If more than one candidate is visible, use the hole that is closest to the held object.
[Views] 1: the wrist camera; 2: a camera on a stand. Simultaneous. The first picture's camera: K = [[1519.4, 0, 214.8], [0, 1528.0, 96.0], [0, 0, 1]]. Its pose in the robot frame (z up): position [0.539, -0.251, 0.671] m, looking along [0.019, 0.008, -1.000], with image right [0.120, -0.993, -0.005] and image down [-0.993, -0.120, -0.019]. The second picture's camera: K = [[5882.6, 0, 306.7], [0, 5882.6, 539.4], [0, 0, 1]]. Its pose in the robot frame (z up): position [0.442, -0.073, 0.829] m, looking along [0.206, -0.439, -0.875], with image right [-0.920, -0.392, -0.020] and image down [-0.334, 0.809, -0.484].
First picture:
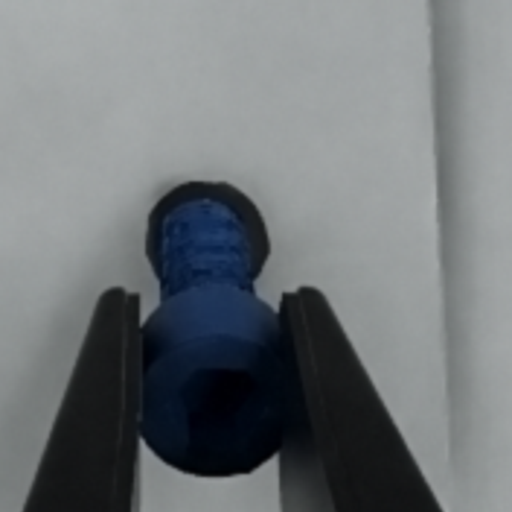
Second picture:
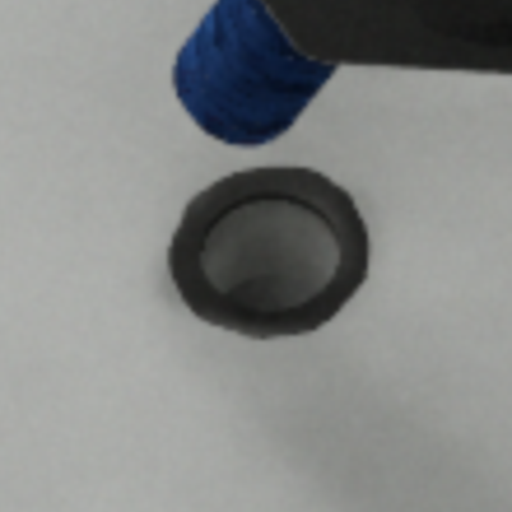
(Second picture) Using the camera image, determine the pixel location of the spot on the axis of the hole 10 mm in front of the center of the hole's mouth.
(266, 166)

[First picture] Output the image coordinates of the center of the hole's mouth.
(206, 241)

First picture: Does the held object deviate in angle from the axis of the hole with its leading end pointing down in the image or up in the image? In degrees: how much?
up, 22 degrees

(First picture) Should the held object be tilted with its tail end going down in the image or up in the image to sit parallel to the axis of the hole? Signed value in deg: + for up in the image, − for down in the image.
+22

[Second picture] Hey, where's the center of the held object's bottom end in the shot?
(233, 91)

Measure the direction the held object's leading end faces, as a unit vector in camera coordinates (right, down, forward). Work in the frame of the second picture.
[-0.35, 0.40, 0.85]

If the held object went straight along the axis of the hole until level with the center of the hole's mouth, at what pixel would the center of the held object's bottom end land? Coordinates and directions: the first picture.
(203, 224)

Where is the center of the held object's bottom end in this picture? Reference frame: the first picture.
(200, 237)

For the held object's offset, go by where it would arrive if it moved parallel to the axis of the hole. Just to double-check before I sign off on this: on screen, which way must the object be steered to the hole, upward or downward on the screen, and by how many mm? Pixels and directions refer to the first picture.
Downward, 1.8 mm

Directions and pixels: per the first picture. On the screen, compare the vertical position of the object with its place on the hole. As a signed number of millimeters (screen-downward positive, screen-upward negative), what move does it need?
+1.8 mm

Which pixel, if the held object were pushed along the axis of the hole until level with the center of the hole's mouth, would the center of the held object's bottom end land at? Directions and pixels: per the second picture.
(242, 249)

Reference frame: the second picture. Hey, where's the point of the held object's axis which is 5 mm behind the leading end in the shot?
(261, 52)

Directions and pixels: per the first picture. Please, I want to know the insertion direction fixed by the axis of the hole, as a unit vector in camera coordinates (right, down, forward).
[0.01, 0.02, 1.00]

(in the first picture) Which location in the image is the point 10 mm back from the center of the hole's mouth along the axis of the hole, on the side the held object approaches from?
(205, 249)

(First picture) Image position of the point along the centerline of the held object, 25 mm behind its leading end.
(209, 379)

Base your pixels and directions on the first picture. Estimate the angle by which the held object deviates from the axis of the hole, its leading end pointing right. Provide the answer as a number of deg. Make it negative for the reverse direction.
-2

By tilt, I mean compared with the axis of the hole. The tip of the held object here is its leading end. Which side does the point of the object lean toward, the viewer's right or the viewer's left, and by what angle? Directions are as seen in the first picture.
The viewer's left, 2°

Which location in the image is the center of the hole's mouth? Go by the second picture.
(270, 251)
